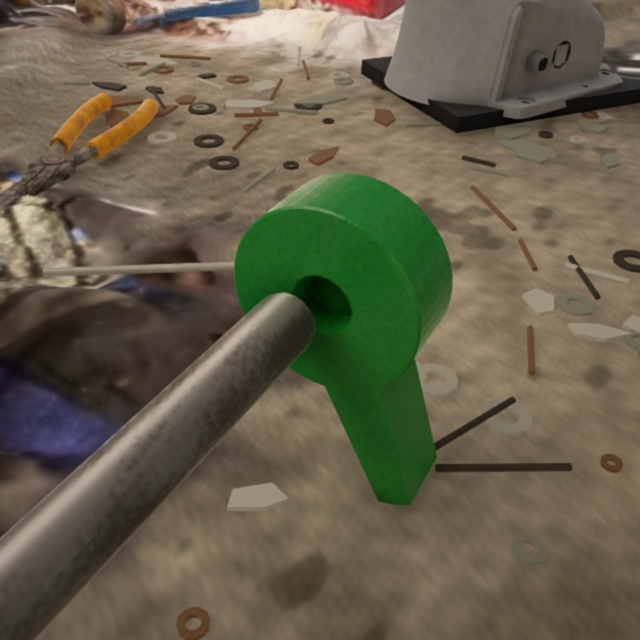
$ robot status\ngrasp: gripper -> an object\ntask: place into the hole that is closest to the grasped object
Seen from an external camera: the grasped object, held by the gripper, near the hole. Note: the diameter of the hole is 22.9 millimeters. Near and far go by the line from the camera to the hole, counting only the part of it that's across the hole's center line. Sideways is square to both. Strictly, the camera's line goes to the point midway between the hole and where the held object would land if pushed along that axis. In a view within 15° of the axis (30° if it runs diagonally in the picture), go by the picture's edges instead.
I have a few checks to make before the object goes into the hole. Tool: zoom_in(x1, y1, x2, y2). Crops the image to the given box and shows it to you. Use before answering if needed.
zoom_in(90, 230, 380, 520)
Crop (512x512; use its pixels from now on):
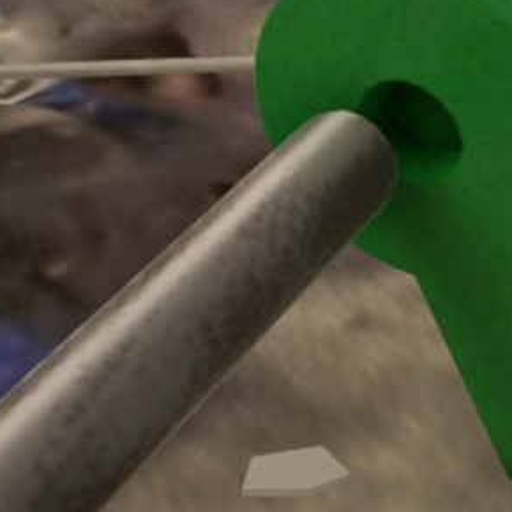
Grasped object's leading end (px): [353, 155]
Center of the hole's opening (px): [408, 133]
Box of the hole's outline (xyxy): [356, 79, 462, 184]
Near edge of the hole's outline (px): [440, 100]
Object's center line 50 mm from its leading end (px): [196, 310]
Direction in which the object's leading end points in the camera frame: [0.49, -0.52, 0.70]
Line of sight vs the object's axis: 47°
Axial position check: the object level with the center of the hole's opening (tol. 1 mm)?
No
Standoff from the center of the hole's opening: 5.8 mm
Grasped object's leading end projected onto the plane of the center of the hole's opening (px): [368, 140]
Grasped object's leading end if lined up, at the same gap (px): [393, 148]
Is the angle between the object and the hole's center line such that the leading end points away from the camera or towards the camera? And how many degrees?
Towards, 1°
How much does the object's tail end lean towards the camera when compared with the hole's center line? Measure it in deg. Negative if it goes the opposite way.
-1
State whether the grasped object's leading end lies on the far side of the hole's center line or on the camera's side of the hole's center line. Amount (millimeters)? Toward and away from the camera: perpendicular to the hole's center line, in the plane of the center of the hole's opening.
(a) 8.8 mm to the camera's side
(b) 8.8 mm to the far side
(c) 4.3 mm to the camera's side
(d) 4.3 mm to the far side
b
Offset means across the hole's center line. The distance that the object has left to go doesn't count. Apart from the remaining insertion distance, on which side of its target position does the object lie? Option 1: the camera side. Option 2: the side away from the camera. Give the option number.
2
